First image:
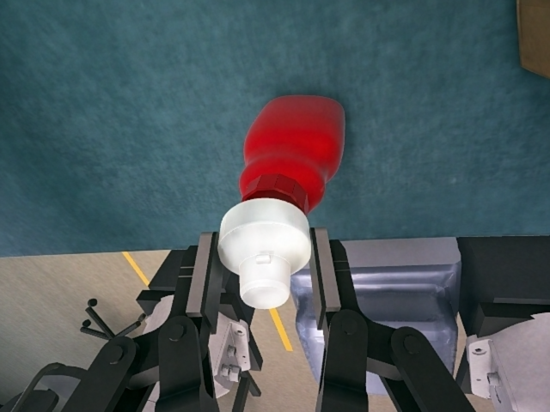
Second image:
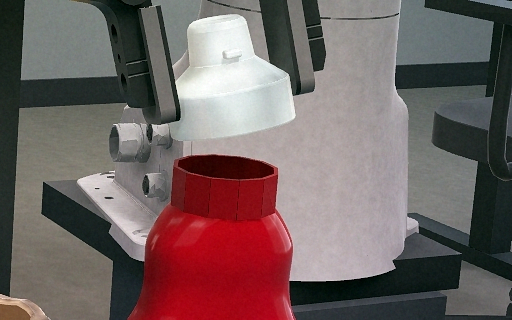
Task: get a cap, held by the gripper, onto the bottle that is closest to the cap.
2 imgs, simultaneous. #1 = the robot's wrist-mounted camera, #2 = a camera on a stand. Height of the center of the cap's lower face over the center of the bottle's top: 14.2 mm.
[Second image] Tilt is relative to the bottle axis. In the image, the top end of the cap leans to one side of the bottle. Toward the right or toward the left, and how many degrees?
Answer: Toward the left, 14°

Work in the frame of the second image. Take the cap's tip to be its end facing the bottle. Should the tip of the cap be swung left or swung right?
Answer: It should be swung left.

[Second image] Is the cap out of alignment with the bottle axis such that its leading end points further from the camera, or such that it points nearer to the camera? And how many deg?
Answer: 3° nearer

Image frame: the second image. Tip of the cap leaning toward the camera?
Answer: Yes

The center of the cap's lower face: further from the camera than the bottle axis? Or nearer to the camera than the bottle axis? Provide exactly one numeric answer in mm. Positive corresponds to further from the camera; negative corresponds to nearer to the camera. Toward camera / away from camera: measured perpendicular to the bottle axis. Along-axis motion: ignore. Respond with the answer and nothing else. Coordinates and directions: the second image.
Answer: -2.6
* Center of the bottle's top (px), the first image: (272, 215)
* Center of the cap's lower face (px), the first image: (265, 229)
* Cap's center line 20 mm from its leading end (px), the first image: (264, 264)
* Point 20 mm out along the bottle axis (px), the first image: (263, 242)
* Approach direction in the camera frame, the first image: [0.19, -0.59, 0.78]
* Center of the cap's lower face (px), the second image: (233, 127)
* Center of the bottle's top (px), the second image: (225, 167)
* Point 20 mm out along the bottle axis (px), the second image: (230, 108)
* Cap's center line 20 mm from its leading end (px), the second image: (223, 67)
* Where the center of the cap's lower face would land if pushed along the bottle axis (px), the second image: (230, 169)
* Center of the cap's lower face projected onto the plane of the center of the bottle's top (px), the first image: (271, 211)

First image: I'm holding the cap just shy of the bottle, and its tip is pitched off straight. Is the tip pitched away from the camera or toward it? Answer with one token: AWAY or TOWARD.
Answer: TOWARD

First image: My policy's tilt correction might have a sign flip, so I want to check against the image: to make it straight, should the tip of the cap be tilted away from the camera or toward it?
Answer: The tip should be tilted away from the camera.

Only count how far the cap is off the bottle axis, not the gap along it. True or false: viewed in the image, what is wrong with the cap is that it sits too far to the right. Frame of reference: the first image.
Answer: False
